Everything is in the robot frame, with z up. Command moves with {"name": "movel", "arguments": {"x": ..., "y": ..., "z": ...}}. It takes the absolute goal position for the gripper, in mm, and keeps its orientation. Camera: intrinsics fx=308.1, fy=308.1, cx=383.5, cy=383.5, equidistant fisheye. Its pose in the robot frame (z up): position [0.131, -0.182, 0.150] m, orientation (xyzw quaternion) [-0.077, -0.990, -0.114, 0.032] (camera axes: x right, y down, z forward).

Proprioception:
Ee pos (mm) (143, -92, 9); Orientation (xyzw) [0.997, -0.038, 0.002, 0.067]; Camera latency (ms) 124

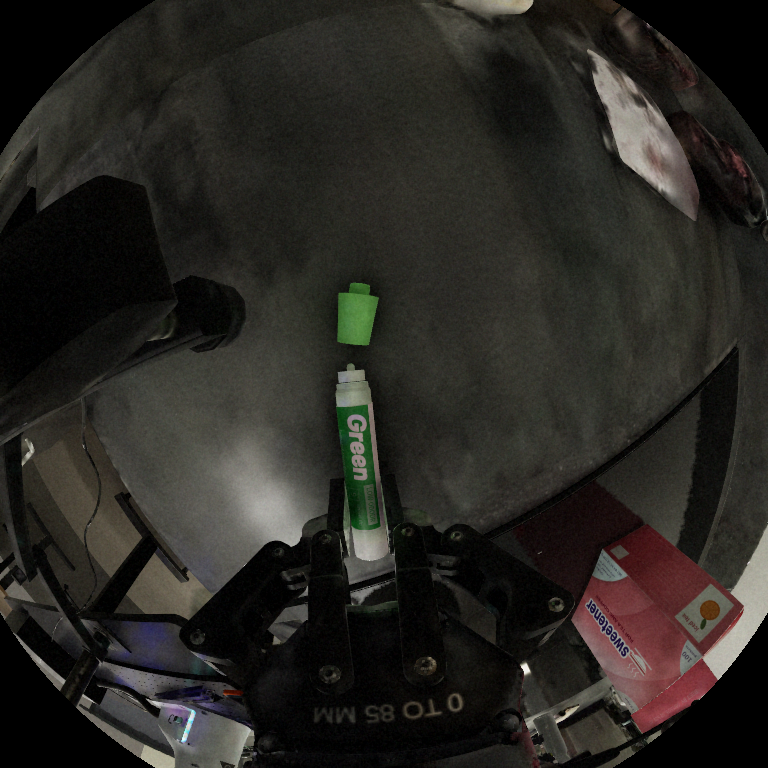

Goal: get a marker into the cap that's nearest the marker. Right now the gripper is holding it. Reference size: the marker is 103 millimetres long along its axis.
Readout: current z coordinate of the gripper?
9

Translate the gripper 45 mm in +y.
{"name": "movel", "arguments": {"x": 143, "y": -47, "z": 9}}
